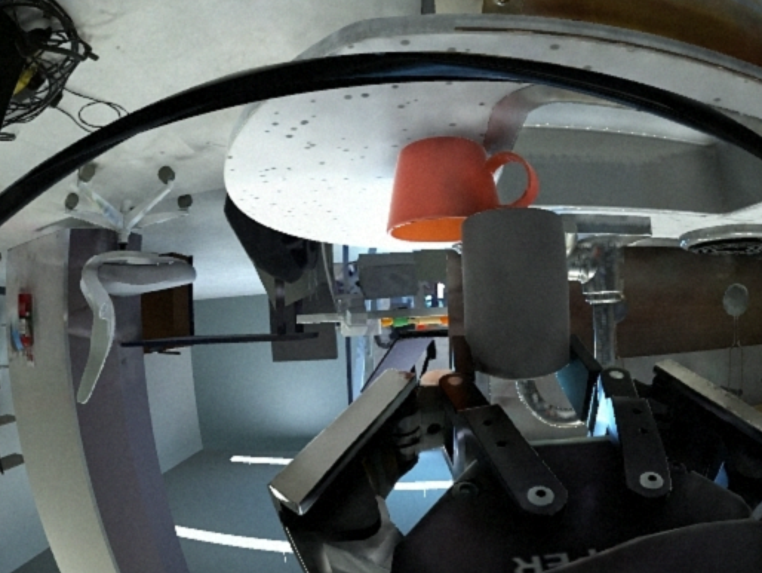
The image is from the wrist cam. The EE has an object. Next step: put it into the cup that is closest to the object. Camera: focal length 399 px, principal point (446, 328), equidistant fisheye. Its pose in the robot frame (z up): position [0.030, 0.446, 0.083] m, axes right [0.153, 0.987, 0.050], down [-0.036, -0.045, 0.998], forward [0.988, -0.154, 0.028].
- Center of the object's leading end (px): (512, 222)
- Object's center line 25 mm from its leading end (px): (515, 281)
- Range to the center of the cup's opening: 19.6 cm
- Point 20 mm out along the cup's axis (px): (448, 272)
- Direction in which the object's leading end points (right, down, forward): [-0.03, -1.00, 0.03]
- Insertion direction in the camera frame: [-0.05, -1.00, -0.03]
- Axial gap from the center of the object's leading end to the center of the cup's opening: 3 mm
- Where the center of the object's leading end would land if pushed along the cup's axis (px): (511, 215)
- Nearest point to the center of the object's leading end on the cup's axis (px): (446, 238)
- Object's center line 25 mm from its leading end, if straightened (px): (516, 282)

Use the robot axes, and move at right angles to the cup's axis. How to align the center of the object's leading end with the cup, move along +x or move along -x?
+x

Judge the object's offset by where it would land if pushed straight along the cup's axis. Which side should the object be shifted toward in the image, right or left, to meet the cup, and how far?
Left, 30 mm

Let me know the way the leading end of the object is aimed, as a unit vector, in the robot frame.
[0.06, 0.01, -1.00]

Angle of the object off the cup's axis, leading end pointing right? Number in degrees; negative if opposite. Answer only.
1

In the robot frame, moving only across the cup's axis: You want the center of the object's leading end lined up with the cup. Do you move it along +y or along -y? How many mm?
32 mm -y

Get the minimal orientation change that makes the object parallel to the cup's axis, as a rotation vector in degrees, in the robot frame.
[-1, 3, 0]

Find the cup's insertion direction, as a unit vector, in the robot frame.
[0.00, 0.00, -1.00]

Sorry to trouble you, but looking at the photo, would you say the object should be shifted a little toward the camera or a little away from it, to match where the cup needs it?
away

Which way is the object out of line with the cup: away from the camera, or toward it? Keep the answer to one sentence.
It is out of line toward the camera.
